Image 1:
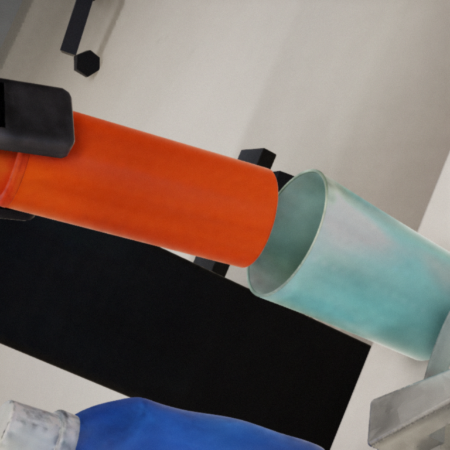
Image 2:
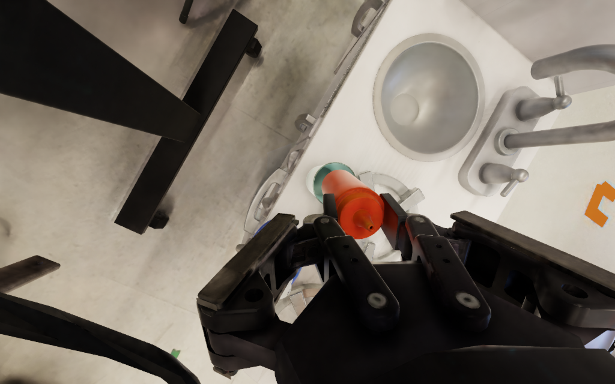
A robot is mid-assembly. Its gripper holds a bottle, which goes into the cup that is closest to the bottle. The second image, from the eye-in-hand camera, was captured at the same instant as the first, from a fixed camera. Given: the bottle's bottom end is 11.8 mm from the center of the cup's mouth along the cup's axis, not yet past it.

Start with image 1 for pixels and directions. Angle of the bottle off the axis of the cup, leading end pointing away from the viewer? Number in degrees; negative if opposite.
-1

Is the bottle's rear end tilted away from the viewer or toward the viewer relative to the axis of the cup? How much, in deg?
Away, 1°

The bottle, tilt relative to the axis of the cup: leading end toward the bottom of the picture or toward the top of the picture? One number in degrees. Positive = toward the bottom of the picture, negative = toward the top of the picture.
-10

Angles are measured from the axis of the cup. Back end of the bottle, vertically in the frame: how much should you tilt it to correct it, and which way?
10°, up

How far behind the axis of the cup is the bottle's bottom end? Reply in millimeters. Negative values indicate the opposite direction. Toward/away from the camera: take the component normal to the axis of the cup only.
-0.5
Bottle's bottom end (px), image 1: (256, 218)
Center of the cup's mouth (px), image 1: (285, 232)
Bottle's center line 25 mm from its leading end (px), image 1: (187, 199)
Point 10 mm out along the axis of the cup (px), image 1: (260, 219)
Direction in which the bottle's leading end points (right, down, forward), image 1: [0.91, 0.25, 0.34]
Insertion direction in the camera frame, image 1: [0.83, 0.41, 0.37]
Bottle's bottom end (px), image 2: (338, 186)
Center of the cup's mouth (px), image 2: (335, 185)
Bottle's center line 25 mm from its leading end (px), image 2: (343, 192)
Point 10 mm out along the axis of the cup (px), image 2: (338, 185)
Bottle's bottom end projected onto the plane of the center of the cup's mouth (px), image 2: (335, 185)
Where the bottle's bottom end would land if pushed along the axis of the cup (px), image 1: (285, 233)

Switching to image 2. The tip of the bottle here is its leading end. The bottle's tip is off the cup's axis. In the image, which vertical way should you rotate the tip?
Down

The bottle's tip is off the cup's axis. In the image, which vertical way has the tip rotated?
Up
